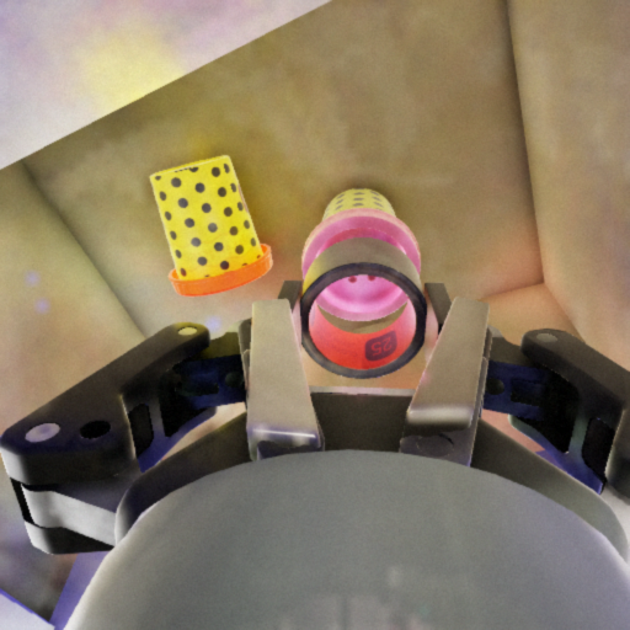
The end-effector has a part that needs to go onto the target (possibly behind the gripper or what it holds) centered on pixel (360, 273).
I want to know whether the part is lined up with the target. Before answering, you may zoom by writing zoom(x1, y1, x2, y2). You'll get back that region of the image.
zoom(240, 150, 480, 390)
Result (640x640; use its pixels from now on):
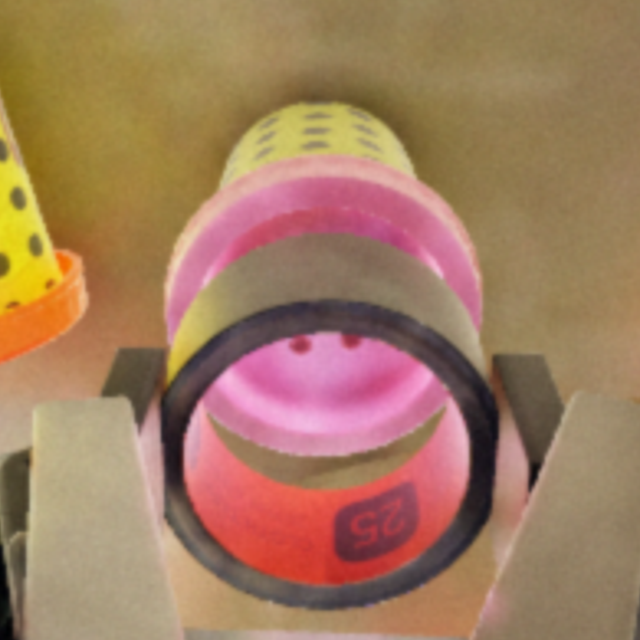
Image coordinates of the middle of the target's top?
(322, 328)
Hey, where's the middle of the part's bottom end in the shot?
(324, 380)
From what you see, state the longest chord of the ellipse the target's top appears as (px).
315 px
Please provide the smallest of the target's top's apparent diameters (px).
277 px
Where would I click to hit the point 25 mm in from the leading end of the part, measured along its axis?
(324, 461)
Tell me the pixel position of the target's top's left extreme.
(166, 335)
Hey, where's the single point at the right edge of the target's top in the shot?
(482, 321)
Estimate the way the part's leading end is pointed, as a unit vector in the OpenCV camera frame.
[0.08, -0.46, 0.88]
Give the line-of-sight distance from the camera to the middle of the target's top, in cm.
21.1 cm
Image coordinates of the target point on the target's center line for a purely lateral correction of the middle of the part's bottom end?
(324, 385)
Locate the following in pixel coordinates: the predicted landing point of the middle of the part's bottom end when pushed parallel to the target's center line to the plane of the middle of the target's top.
(322, 324)
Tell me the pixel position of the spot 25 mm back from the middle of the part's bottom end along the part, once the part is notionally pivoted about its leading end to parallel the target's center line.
(327, 476)
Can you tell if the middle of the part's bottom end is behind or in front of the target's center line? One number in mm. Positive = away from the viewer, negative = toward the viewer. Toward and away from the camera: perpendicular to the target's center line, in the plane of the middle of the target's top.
-1
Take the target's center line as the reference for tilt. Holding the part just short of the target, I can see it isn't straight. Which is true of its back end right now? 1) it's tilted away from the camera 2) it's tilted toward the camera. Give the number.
2
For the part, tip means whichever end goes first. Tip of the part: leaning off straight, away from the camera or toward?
Away
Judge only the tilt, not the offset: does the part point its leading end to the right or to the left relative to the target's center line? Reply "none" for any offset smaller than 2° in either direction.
none
